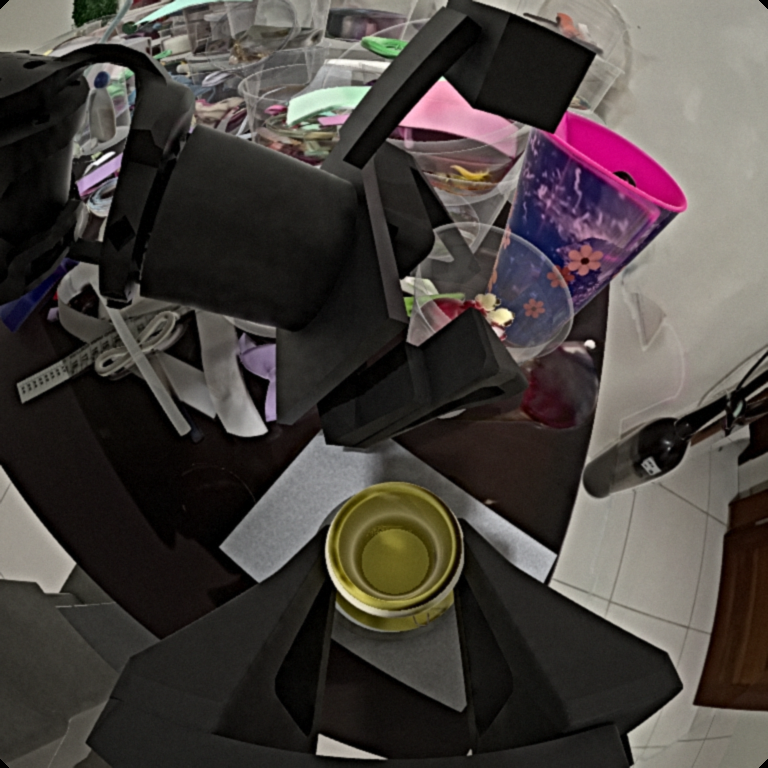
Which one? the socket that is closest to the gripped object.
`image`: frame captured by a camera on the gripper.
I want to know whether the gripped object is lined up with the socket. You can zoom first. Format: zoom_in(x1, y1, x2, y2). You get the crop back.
zoom_in(260, 448, 580, 768)
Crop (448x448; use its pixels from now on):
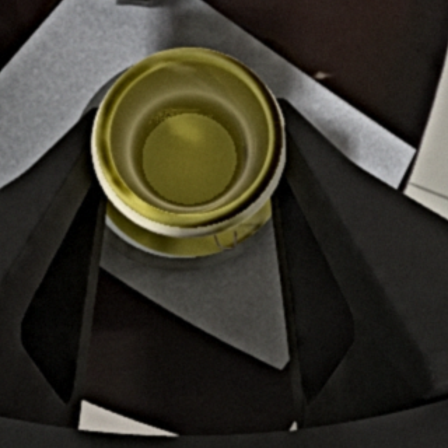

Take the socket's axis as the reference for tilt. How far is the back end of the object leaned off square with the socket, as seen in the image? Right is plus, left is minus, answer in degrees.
-10.4°

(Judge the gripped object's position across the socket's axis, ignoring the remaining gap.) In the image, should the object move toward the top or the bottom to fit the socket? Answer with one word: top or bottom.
bottom

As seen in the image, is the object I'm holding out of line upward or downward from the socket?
upward

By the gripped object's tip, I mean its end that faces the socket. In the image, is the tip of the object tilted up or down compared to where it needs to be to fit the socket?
down

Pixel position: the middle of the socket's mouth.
(184, 162)

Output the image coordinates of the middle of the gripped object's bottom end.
(189, 159)

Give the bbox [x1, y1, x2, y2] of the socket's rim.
[84, 68, 279, 257]

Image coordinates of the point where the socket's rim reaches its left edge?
(84, 160)

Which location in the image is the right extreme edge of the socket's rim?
(279, 159)

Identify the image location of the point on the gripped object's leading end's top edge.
(188, 65)

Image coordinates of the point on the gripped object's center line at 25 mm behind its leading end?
(188, 153)

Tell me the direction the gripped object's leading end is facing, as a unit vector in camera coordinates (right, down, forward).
[0.04, 0.52, 0.85]

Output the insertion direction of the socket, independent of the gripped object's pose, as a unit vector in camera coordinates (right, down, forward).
[-0.14, 0.46, 0.88]

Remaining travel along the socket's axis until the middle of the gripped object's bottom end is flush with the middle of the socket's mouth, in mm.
Can't tell exactly when looking along the axis: roughly 0 to 13 mm. A side view would help.

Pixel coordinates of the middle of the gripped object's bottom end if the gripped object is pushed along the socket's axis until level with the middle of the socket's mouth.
(186, 159)
